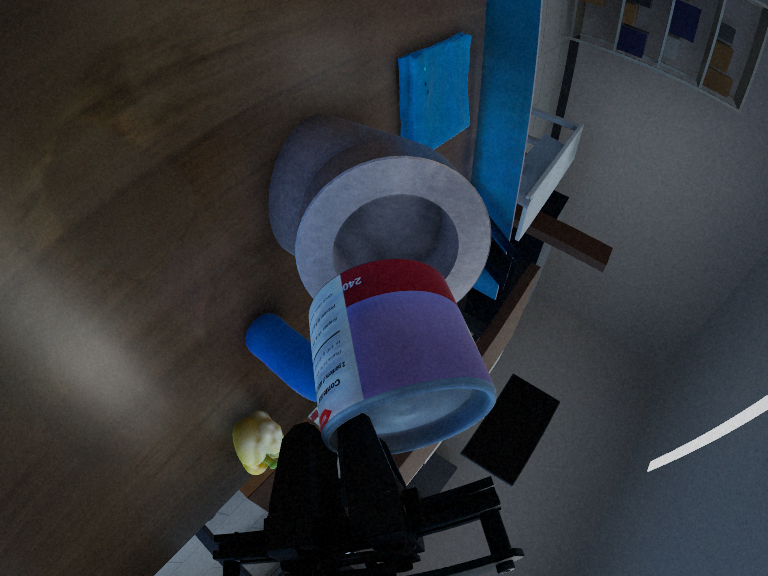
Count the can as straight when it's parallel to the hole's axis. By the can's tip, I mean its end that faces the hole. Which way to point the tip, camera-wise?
Away from the camera.

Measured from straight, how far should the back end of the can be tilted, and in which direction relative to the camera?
13.6°, toward the camera

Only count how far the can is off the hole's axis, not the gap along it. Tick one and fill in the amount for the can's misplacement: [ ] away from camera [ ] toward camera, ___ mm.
Away from camera, 3.5 mm

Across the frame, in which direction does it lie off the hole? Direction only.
left

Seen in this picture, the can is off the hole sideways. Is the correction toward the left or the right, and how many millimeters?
Toward the right, 14.5 mm

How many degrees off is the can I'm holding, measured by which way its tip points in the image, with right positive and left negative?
-2.0°
